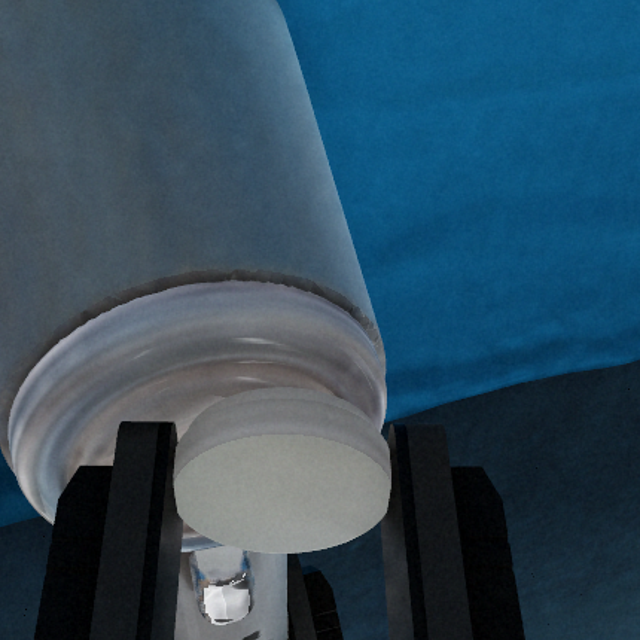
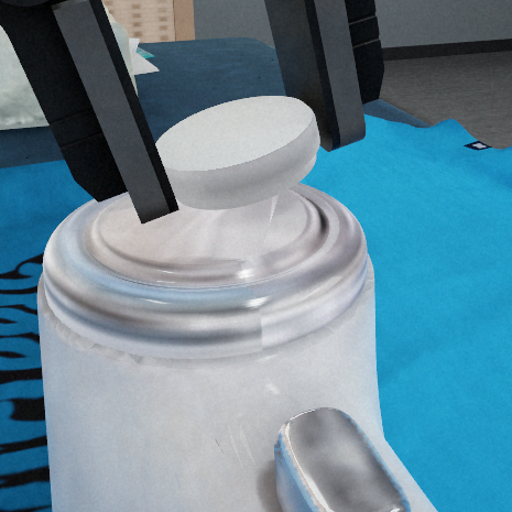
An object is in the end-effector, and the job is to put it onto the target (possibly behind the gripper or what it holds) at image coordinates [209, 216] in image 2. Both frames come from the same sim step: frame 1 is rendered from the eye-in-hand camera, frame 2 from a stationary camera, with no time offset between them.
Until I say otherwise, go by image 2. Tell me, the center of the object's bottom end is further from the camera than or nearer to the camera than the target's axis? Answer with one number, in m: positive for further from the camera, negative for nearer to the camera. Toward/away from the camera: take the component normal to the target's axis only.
0.0097
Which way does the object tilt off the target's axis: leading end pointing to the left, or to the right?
Right
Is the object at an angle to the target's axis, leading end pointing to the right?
Yes
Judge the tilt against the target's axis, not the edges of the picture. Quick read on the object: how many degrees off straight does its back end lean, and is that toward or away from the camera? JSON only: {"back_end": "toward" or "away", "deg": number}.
{"back_end": "toward", "deg": 4}
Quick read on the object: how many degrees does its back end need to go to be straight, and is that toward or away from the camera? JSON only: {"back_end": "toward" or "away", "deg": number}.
{"back_end": "away", "deg": 4}
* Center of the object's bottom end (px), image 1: (283, 448)
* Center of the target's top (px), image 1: (216, 467)
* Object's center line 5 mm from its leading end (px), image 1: (283, 478)
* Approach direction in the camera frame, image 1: [-0.29, -0.76, 0.58]
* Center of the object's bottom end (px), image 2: (244, 170)
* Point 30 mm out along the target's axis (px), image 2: (201, 42)
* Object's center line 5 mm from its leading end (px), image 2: (237, 146)
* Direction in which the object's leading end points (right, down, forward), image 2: [0.21, 0.84, 0.50]
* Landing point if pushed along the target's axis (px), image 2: (245, 193)
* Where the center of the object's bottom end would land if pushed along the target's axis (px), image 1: (274, 423)
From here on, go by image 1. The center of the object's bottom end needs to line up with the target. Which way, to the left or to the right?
Left
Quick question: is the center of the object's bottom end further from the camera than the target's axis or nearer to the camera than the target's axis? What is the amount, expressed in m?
0.0064 m nearer
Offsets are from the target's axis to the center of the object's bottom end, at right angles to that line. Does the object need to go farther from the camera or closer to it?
Farther from the camera, by 6.4 mm.
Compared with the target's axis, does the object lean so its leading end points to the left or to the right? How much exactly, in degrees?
15° right
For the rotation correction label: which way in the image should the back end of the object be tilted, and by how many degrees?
Right, 15°
